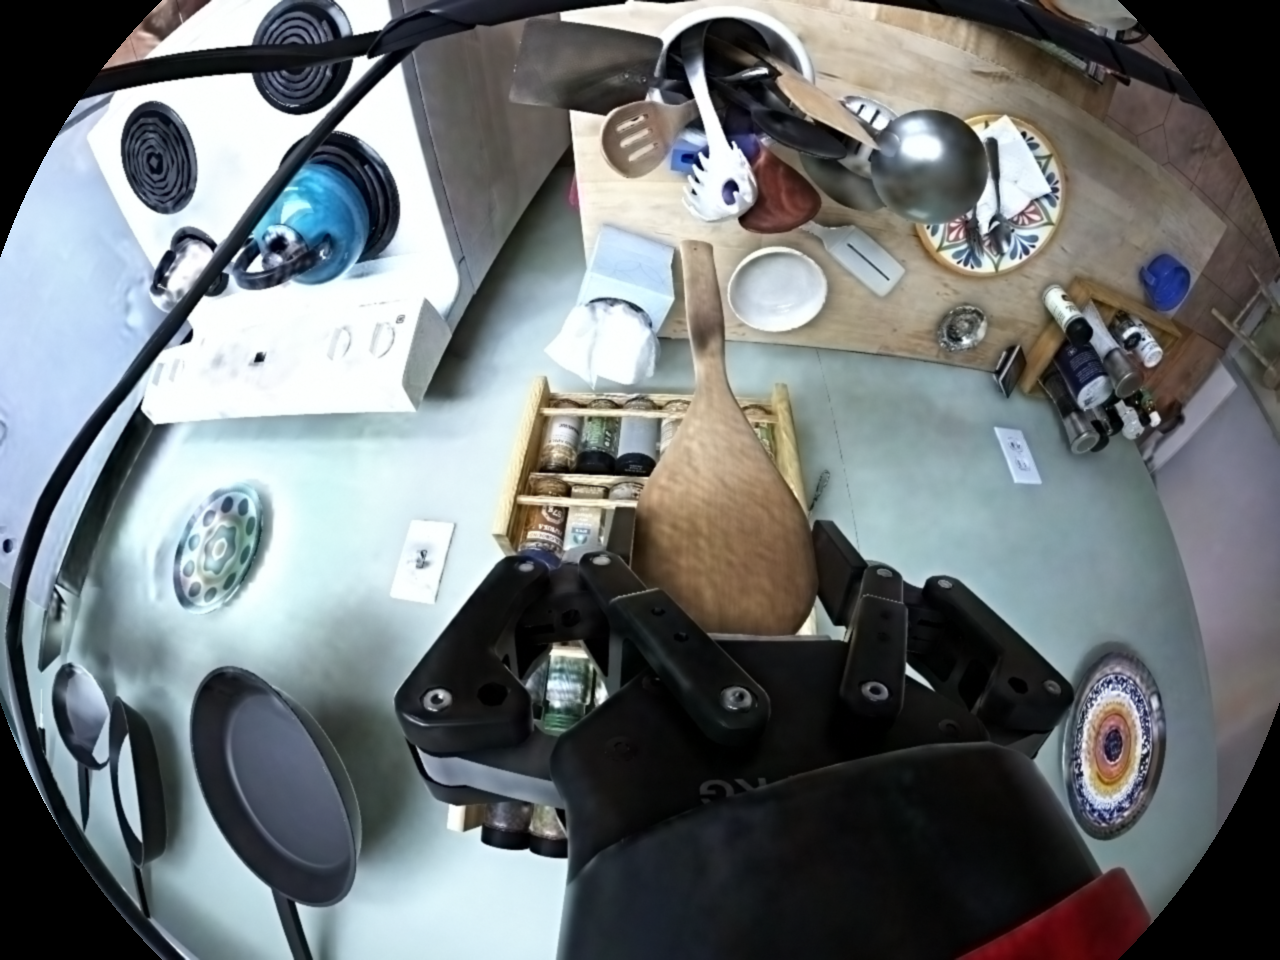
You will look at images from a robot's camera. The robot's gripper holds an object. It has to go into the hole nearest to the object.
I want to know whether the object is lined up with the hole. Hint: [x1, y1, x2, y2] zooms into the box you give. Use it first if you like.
[530, 120, 760, 350]
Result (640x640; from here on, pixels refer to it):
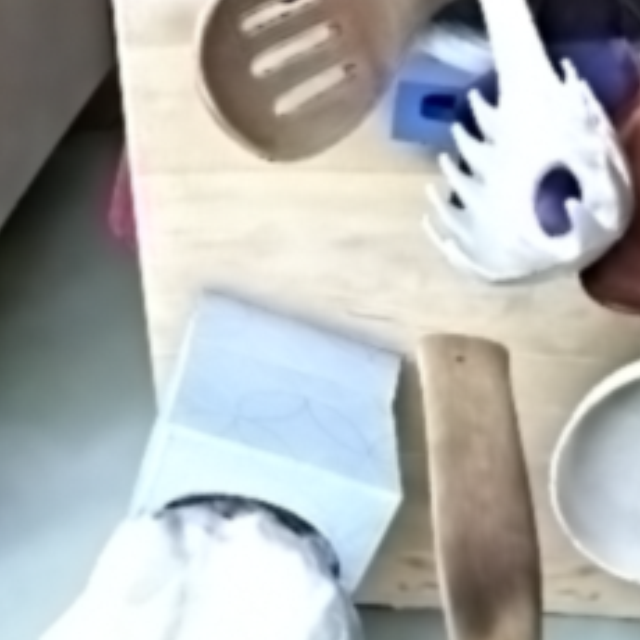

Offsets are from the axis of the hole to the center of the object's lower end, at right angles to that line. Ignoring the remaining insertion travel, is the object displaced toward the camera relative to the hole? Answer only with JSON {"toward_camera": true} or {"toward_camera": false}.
{"toward_camera": false}

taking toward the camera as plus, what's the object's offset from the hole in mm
-2.0 mm

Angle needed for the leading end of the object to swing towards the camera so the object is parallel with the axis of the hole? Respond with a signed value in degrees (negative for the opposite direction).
8

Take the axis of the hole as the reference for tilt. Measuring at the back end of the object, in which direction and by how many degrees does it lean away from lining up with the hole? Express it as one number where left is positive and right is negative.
-2°

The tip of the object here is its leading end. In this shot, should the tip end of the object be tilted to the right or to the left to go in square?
It should be tilted to the right.

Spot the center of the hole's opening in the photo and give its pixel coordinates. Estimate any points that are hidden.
(457, 110)

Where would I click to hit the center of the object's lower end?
(461, 346)

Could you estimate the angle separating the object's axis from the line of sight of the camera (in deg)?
20

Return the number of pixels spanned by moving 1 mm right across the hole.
2.3

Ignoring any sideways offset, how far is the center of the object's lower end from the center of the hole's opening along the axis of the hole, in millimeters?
Unclear from this far: about 217 to 278 mm. A closer look would help.

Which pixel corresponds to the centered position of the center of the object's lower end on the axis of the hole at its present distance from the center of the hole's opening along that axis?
(474, 340)

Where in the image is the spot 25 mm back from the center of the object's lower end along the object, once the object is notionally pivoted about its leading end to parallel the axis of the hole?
(463, 387)

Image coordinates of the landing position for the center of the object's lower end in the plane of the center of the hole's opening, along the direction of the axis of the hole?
(449, 114)
